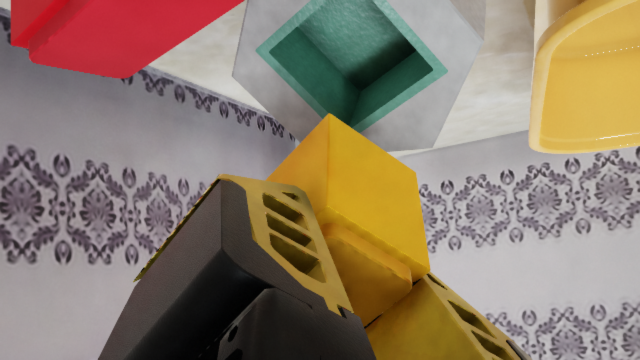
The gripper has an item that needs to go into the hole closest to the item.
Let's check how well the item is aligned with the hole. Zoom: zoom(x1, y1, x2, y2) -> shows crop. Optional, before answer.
zoom(180, 0, 530, 350)
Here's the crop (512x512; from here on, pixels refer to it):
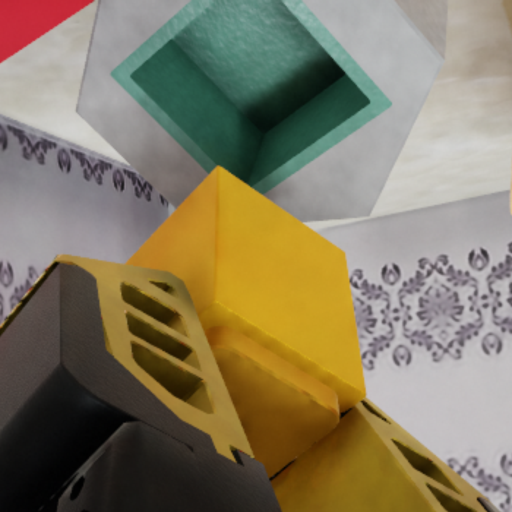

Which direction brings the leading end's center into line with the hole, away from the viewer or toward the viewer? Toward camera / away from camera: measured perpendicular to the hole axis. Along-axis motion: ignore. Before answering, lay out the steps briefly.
Leading end at (230, 261), hole at (247, 88)
Gap along the axis ≈ 28.6 mm
Pushed straight in, it lands at (256, 184)
Its miss has a component of 86.4 px away from the viewer
Scale that way ≈ 4.08 px/mm
Offset = 86.4 / 4.08 = 21.2 mm
Answer: toward

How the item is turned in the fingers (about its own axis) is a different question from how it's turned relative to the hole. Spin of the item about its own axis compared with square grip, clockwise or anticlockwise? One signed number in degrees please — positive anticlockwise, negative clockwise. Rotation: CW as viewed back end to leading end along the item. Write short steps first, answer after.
Across its leading end, its midline runs from (165, 219) to (292, 301)
Square in the fingers, that would run from (164, 221) to (293, 299)
So it's rolled about 2° clockwise
Answer: -2

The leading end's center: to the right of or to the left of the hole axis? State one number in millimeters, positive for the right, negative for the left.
8.6

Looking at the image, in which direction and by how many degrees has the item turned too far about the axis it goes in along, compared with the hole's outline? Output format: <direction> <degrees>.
counterclockwise 7

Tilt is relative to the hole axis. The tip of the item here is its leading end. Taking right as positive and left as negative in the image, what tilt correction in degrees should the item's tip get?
11°

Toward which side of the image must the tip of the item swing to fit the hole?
Right
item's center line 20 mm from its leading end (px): (230, 330)
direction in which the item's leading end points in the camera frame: [0.02, -0.61, 0.79]
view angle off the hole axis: 29 degrees
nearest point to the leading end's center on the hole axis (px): (218, 160)
